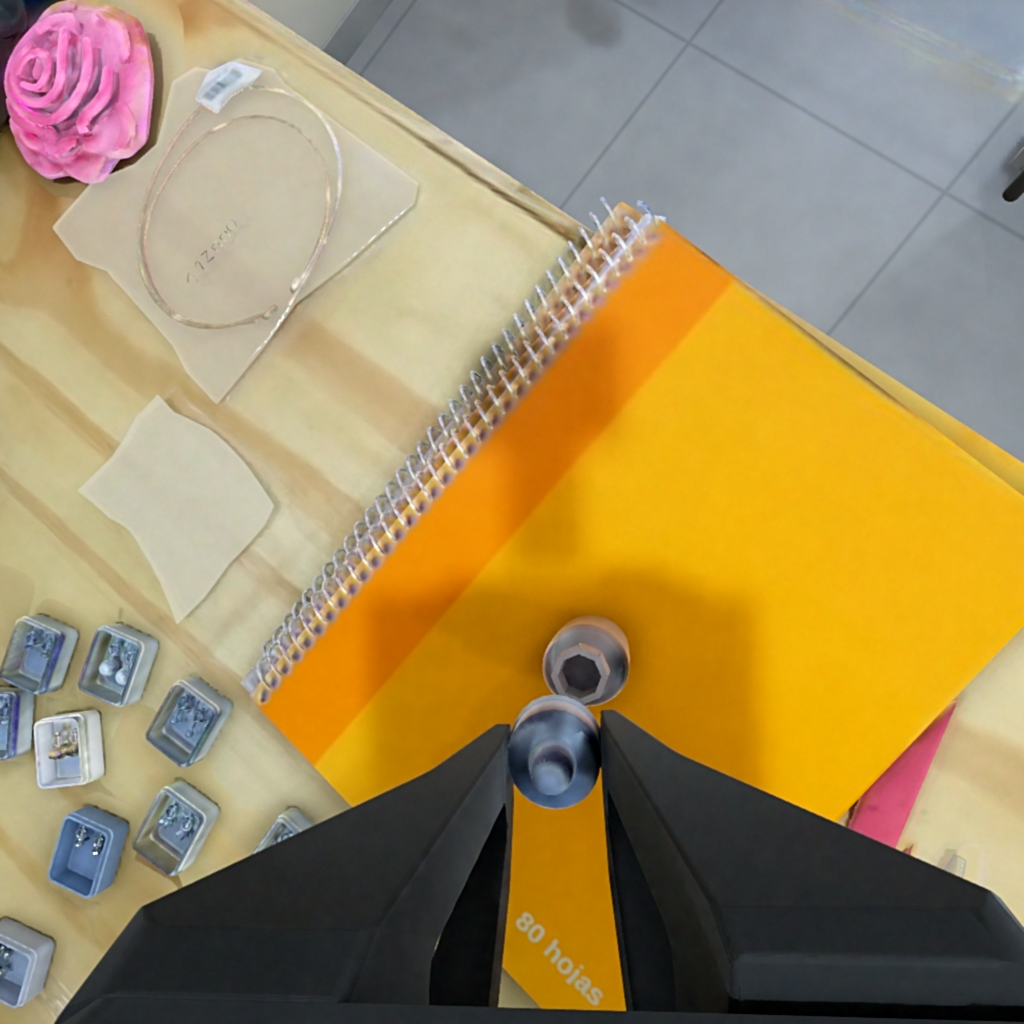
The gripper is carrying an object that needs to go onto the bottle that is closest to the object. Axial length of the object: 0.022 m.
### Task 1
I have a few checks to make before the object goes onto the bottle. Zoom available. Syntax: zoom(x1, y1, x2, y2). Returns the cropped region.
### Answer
zoom(490, 550, 740, 800)
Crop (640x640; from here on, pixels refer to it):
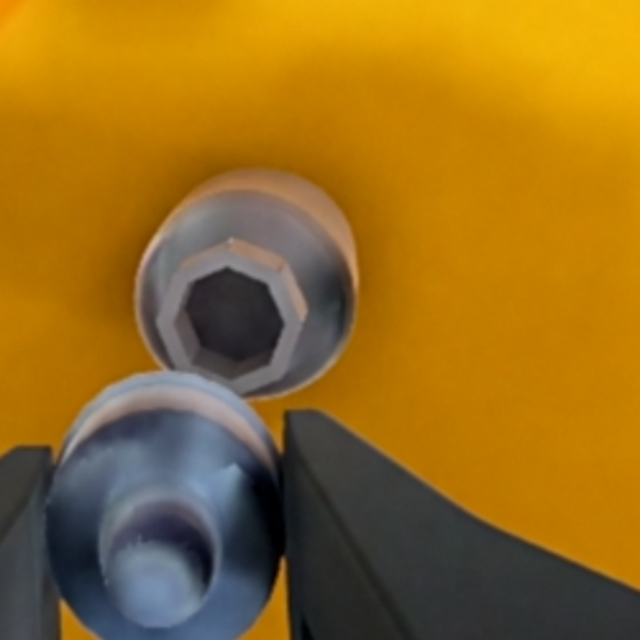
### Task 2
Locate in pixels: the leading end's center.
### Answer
[172, 493]
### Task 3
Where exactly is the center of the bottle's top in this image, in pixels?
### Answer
[228, 322]
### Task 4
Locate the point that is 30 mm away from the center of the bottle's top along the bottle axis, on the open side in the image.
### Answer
[186, 396]
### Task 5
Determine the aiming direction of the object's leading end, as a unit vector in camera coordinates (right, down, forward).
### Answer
[0.10, 0.13, 0.99]
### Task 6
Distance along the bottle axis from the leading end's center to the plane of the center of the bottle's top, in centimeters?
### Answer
Unclear from nearly end-on: roughly 2.50 to 4.10 cm. A side view would settle it.
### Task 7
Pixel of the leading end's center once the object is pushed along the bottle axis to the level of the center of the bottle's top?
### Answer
[216, 402]
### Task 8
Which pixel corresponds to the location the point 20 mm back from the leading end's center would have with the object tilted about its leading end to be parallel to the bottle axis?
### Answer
[127, 586]
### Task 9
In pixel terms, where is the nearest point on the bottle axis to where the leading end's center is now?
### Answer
[187, 393]
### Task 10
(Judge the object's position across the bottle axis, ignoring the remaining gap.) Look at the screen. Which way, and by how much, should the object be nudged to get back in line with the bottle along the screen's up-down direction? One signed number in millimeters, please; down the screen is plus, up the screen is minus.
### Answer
-7.0 mm
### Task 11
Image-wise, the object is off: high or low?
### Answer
Low
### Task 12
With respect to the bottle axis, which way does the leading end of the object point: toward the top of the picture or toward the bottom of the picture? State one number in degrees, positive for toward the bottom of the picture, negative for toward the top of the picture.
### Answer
3
